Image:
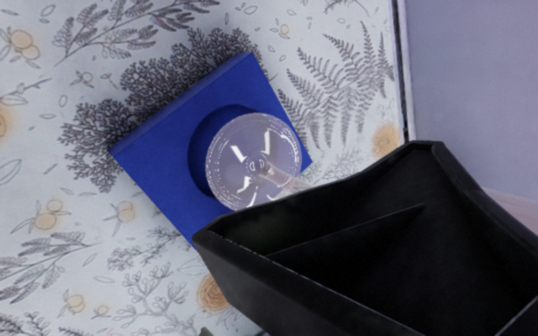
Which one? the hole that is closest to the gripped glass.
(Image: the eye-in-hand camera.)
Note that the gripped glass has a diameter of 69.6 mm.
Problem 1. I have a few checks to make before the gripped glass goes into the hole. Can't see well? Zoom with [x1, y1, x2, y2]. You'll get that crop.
[140, 10, 380, 250]
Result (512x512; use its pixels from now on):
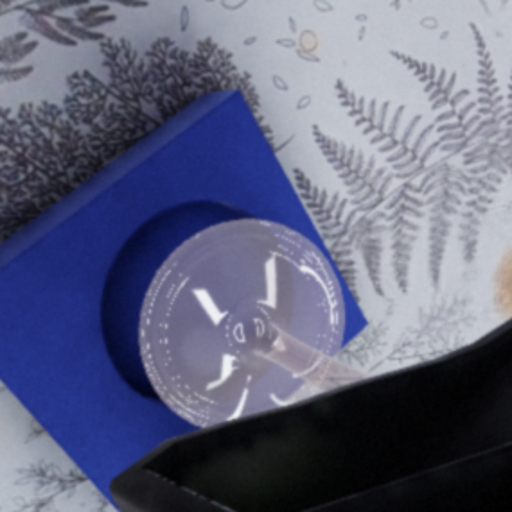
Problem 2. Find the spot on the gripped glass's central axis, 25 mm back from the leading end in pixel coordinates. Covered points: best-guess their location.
(275, 345)
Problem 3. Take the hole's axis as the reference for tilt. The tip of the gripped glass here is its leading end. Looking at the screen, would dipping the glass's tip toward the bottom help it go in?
Yes
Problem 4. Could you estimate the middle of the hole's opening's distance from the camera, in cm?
26.1 cm
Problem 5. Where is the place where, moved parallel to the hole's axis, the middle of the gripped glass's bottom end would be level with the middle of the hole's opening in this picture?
(224, 319)
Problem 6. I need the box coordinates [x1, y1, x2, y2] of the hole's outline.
[101, 200, 293, 410]
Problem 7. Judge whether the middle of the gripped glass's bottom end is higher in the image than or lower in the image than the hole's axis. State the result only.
Lower
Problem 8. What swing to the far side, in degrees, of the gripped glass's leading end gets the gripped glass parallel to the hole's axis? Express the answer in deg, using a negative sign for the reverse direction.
-8
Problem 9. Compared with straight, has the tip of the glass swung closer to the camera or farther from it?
farther
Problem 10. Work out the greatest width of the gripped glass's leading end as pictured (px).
216
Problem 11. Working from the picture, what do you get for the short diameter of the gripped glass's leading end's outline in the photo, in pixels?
197
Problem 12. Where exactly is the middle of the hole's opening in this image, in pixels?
(203, 308)
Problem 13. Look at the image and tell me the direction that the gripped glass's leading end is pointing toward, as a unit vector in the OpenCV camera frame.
[-0.39, -0.22, 0.90]
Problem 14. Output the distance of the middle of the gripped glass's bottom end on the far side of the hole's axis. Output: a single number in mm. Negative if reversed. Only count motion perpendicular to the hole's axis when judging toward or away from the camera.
8.7
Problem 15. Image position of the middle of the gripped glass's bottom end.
(245, 327)
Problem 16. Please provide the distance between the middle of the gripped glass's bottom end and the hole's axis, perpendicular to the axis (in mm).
8.8
